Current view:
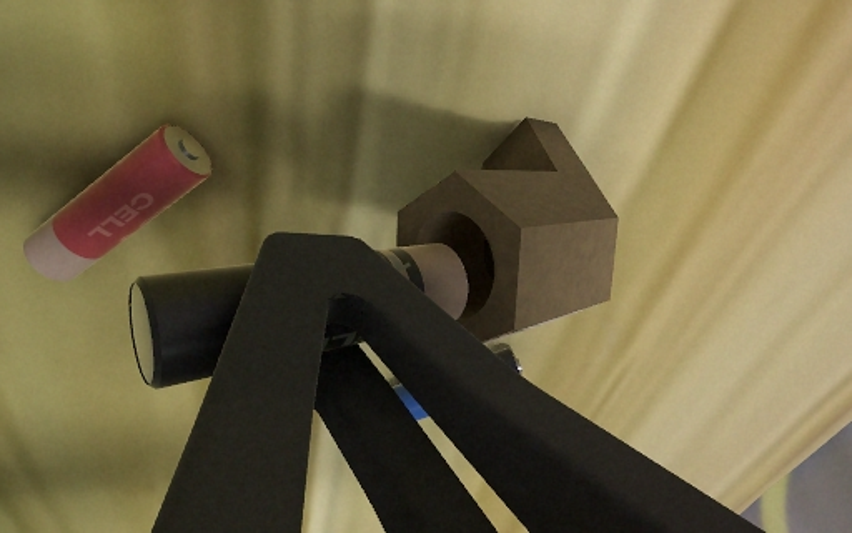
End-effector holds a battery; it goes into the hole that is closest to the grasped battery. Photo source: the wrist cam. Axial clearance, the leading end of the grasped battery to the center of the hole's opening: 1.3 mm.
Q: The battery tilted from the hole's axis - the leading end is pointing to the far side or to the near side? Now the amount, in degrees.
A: 7° to the near side

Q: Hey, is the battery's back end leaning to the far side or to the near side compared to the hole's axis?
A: Far side

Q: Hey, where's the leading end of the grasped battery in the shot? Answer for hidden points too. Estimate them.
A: [447, 282]

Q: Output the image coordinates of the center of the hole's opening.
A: [450, 266]

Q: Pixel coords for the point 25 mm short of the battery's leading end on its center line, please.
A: [323, 302]

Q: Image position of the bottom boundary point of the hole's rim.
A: [460, 319]

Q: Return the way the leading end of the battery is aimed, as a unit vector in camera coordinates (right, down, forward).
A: [0.79, -0.11, 0.61]

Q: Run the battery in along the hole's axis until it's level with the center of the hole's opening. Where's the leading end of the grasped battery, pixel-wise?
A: [452, 281]

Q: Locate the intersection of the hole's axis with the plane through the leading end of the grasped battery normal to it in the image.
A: [446, 266]
